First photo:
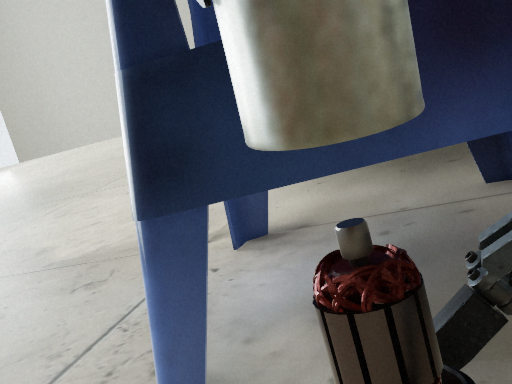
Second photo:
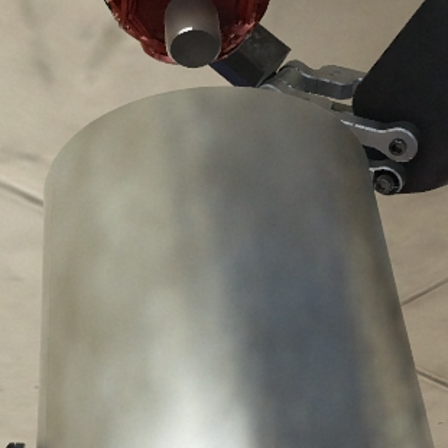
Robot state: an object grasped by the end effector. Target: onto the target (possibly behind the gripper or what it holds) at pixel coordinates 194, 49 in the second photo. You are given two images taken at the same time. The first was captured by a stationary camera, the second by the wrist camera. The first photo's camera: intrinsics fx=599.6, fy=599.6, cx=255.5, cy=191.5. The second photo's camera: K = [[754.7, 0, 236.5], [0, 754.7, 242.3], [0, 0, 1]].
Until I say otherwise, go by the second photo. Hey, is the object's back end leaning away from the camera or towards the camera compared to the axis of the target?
Away
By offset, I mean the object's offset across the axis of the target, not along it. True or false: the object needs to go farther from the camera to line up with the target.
False
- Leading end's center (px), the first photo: (333, 123)
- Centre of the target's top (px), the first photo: (349, 222)
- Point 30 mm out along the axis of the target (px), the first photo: (328, 140)
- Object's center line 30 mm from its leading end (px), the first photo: (314, 31)
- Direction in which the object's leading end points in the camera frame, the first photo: [0.23, 0.93, 0.28]
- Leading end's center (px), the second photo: (208, 197)
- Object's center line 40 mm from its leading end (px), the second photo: (229, 406)
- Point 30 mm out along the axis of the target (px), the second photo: (204, 155)
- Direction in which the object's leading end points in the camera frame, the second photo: [-0.10, -0.85, 0.52]
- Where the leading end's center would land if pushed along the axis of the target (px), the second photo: (196, 68)
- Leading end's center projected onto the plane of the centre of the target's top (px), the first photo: (358, 224)
